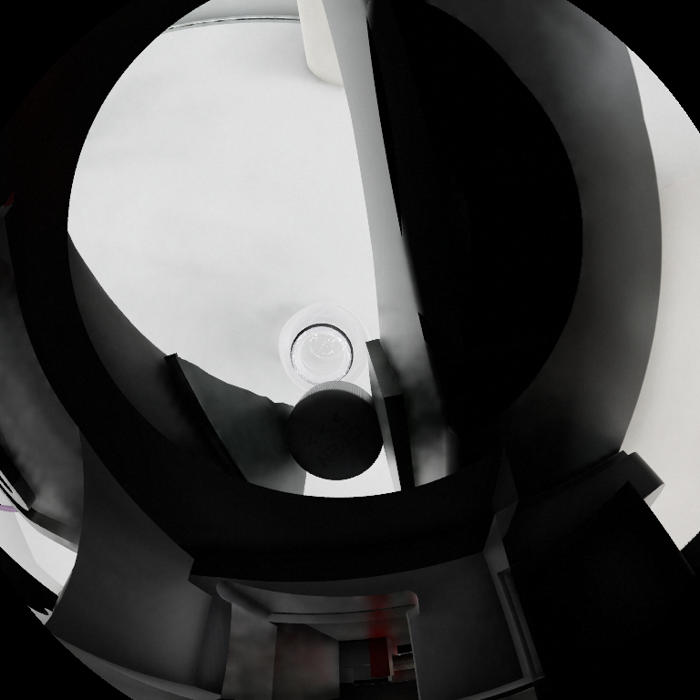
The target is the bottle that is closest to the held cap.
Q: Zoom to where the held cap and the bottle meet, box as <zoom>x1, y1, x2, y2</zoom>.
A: <zoom>220, 270, 410, 460</zoom>
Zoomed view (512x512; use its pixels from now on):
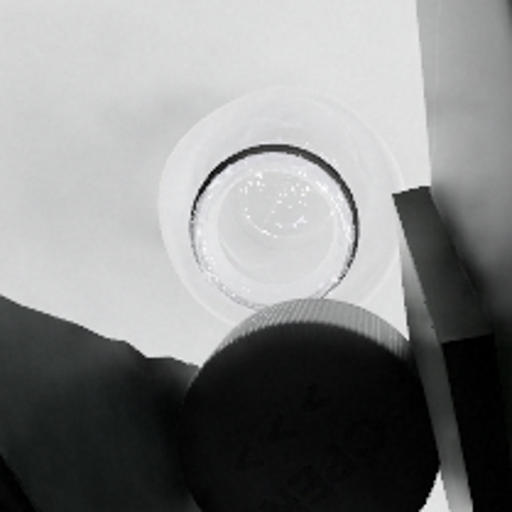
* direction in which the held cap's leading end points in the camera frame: [0.04, -0.07, 1.00]
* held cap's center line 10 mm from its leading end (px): (309, 441)
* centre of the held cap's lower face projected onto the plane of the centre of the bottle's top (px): (311, 349)
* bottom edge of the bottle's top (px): (272, 315)
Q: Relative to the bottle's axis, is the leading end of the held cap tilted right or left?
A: right
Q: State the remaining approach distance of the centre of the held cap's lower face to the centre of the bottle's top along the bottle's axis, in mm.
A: Can't tell exactly from nearly end-on: about 20 to 33 mm. A side view would help.
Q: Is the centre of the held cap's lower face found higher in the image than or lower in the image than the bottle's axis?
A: lower
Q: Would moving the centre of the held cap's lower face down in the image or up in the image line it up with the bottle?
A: up
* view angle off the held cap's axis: 19.4°
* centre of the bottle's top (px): (271, 239)
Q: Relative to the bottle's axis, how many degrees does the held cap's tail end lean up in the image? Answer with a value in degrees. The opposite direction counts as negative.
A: +1.2
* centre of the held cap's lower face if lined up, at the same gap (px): (262, 270)
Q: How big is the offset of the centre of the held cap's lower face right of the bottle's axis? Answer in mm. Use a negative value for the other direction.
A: +6
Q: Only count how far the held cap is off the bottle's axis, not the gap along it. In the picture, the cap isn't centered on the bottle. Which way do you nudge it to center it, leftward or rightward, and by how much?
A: Leftward, 6 mm
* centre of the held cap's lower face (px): (315, 413)
